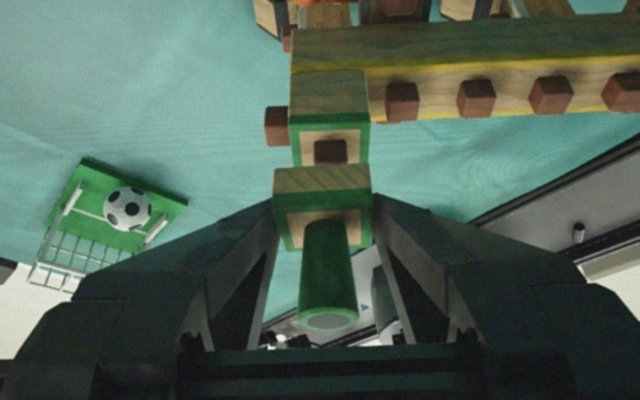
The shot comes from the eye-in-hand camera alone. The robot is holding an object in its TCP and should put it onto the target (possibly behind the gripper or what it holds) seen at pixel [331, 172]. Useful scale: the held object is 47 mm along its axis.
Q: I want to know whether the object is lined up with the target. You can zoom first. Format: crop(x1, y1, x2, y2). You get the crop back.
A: crop(150, 90, 440, 380)
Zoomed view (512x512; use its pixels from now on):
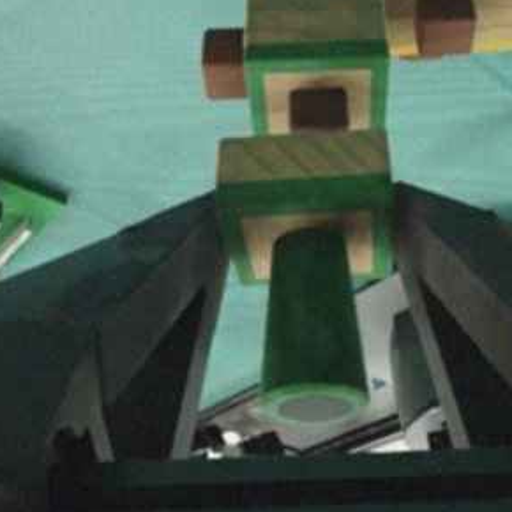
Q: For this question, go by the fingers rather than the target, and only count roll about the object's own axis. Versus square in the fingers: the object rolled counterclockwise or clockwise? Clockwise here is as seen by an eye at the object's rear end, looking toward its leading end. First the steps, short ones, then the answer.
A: Across its leading end, its midline runs from x=229, y=182 to x=386, y=172
Square in the fingers, that would run from x=228, y=181 to x=386, y=174
So it's rolled about 2° counterclockwise
=> Counterclockwise
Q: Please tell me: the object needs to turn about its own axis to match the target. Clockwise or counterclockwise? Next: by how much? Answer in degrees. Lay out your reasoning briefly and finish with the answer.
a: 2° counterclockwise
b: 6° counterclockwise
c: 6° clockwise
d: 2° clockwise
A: Across its leading end, its midline runs from x=229, y=182 to x=386, y=172
Matched to the target, that would run from x=228, y=181 to x=386, y=174
So it's rolled about 2° counterclockwise
=> d
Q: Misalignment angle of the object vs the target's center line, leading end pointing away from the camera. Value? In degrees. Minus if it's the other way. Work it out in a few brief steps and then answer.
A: Leading end at x=307, y=177
30 mm back along its center line: x=311, y=315
If it were straight, that would be at x=311, y=310
The difference has a component of 5.8 px away from the camera
At about 2.76 px/mm, that's 5.8 / 2.76 = 2.1 mm
Its rear end leans asin(2.1 / 30) = 4° that way, so its leading end points toward the camera
=> -4
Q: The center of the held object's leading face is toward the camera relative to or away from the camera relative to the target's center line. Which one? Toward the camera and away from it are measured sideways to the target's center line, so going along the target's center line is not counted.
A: Toward
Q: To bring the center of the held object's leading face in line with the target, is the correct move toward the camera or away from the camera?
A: Away
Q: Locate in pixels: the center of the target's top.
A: x=319, y=146
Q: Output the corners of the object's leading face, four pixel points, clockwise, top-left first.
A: x=216, y=135, x=387, y=123, x=386, y=214, x=240, y=223
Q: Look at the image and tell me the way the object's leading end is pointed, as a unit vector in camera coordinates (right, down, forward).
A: [-0.02, -0.84, 0.55]
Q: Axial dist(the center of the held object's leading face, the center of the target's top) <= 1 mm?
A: No
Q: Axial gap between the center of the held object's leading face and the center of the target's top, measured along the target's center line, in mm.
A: 16.1 mm
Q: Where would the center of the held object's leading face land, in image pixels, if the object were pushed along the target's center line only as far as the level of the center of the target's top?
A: x=305, y=117
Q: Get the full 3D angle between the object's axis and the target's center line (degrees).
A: 4°
